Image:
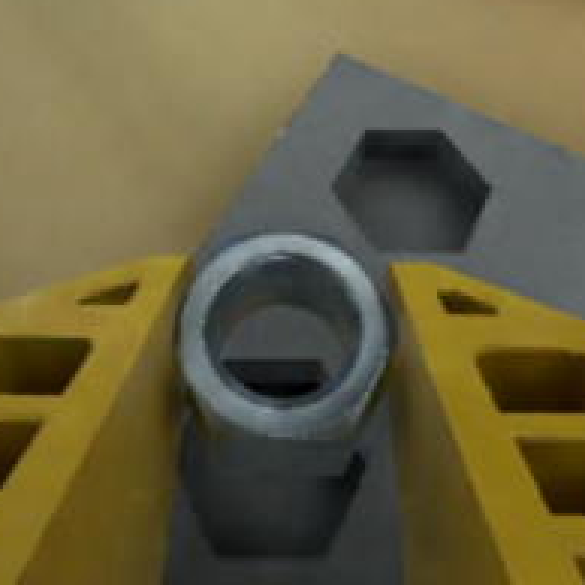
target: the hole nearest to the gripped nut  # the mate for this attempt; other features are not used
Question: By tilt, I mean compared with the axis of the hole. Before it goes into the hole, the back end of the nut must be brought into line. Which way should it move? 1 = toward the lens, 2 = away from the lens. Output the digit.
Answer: 1
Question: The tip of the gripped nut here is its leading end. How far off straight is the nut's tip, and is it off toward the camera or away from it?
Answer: 4°, toward the camera
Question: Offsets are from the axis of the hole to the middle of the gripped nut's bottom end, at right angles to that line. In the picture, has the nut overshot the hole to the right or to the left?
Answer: It has overshot to the right.
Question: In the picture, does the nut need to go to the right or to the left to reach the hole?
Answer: It needs to go to the left.
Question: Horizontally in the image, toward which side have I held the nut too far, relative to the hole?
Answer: The right.
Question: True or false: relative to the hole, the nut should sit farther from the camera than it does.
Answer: False
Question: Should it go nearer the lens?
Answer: Yes
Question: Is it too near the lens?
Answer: No
